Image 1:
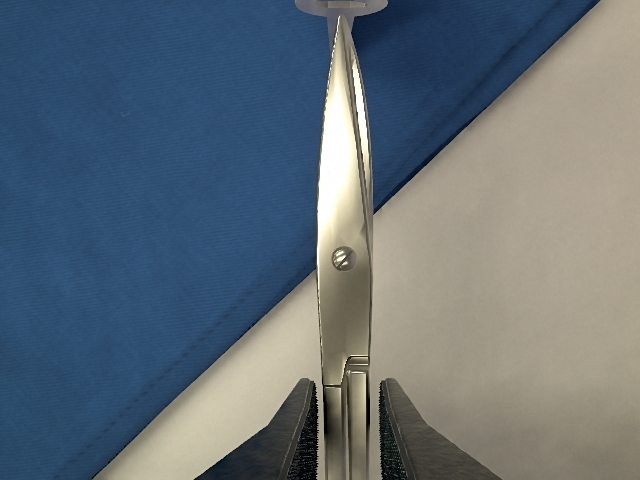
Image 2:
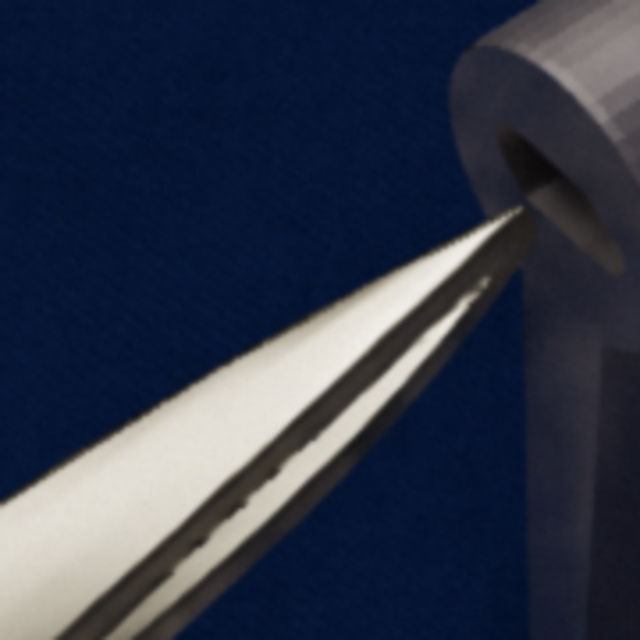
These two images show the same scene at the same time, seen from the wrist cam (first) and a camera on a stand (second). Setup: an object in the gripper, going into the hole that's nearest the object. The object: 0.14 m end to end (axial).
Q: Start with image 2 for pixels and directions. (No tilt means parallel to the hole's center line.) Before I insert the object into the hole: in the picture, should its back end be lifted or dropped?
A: Lifted
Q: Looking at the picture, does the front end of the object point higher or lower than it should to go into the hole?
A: higher
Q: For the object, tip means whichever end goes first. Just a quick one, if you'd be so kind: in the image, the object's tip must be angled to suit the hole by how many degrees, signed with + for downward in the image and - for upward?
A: +5°
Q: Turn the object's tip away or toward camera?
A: away
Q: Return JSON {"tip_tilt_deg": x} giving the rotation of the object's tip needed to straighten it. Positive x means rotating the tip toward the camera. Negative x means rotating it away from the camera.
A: {"tip_tilt_deg": -7}
